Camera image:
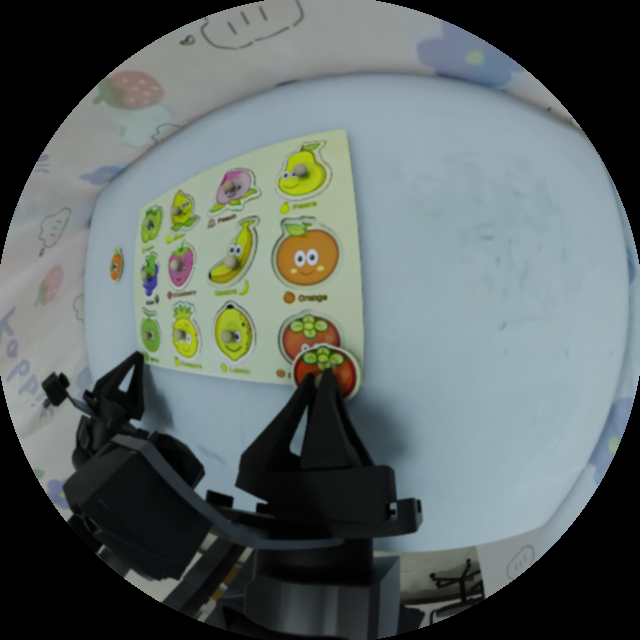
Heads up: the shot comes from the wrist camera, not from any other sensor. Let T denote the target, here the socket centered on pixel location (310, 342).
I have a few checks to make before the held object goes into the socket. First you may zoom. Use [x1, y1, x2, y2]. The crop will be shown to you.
[240, 250, 470, 480]
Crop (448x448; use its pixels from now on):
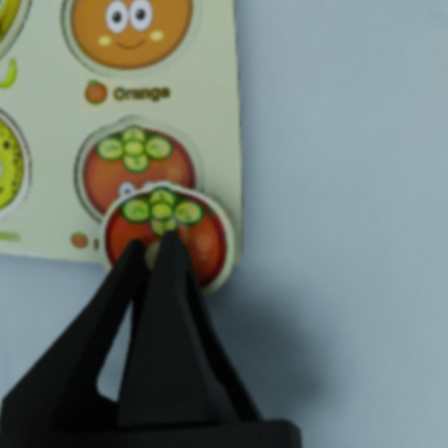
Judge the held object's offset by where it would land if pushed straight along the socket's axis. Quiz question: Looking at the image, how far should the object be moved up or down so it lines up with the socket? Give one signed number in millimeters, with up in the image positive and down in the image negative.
+23 mm
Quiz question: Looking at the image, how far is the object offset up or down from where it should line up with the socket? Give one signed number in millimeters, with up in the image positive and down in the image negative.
-23 mm
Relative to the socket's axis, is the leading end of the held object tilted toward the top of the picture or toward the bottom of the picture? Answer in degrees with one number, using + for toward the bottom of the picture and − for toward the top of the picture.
+6
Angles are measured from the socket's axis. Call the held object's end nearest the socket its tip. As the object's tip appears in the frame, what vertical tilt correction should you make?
Tip tilted up
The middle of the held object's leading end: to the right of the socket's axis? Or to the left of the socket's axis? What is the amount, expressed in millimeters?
right, 14 mm
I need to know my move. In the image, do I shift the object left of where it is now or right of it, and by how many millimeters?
Left of it, 14 mm
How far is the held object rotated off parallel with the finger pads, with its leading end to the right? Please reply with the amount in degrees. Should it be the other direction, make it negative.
0
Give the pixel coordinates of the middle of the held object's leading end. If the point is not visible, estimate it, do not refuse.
(166, 243)
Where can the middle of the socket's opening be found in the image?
(136, 179)
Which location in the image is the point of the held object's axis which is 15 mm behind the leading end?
(152, 252)
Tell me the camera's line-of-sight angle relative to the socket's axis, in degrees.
20°
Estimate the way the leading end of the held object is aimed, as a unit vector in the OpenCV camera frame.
[0.33, 0.03, 0.94]
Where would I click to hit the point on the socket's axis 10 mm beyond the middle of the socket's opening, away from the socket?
(128, 183)
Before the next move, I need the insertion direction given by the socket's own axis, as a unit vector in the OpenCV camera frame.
[0.26, -0.08, 0.96]
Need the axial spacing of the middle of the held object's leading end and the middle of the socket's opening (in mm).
8 mm
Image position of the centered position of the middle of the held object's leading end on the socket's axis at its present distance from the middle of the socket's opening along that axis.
(130, 182)
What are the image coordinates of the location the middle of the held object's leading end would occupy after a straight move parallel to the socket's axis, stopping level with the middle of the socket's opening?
(170, 237)
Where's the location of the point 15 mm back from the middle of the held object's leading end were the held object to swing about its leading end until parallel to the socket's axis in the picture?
(156, 257)
